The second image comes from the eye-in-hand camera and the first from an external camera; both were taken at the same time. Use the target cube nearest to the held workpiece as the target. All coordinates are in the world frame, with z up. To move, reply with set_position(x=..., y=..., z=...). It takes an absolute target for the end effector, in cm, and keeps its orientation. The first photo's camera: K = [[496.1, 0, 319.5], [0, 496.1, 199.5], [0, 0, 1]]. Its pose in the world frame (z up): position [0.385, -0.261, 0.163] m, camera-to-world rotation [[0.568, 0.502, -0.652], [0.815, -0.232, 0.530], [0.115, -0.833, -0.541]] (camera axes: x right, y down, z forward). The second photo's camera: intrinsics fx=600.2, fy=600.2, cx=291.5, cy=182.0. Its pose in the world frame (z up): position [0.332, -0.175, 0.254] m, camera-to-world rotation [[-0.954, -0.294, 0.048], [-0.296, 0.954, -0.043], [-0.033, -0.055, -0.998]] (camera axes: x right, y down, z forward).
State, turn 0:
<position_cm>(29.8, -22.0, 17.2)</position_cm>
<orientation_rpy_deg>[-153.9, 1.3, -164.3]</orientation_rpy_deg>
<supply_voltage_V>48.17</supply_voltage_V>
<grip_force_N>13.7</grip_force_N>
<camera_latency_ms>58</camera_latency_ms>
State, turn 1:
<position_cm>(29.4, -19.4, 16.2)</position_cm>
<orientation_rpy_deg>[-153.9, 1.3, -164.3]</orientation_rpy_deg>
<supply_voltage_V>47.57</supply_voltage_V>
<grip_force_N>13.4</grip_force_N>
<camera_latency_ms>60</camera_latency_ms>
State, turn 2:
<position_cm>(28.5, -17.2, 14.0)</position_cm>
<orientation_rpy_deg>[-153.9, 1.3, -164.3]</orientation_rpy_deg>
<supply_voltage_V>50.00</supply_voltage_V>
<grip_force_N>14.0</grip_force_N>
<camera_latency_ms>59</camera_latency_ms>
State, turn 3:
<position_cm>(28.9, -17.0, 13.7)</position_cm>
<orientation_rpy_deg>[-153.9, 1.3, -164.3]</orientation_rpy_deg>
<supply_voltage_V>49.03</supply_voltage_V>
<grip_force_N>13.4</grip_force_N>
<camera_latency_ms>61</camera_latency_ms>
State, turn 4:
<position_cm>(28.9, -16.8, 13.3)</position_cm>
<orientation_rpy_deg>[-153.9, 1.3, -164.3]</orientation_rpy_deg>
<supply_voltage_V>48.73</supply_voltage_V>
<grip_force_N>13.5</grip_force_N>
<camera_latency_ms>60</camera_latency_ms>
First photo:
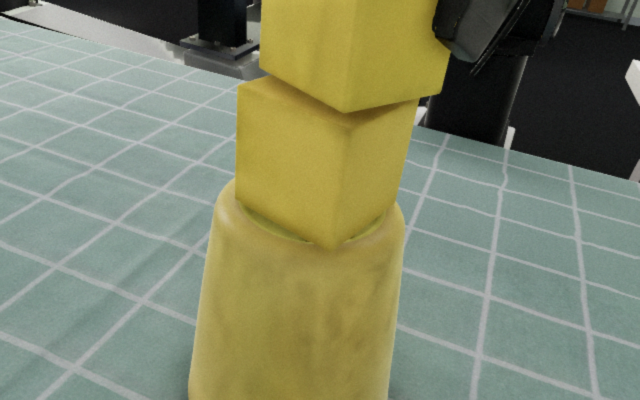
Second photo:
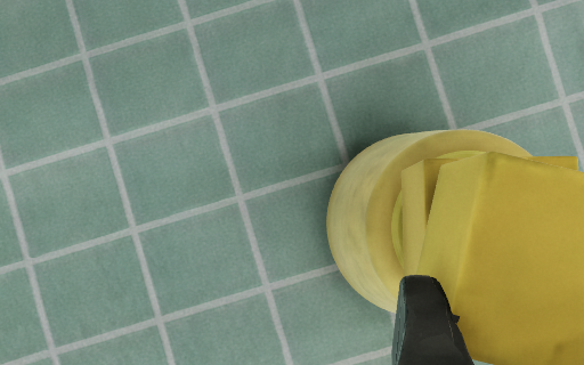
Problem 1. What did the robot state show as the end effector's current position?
(28.9, -16.8, 13.3)

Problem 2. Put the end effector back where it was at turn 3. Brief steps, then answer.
Now at (28.9, -16.8, 13.3)
Move by (0.0, -0.2, 0.4)
x: 28.9 + 0.0 = 28.9
y: -16.8 - 0.2 = -17.0
z: 13.3 + 0.4 = 13.7
Answer: set_position(x=28.9, y=-17.0, z=13.7)

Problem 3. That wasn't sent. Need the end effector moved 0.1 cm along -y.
set_position(x=28.9, y=-16.9, z=13.3)

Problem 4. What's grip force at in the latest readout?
13.5 N

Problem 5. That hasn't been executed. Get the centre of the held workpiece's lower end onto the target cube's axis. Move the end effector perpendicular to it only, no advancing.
set_position(x=28.9, y=-17.4, z=13.3)
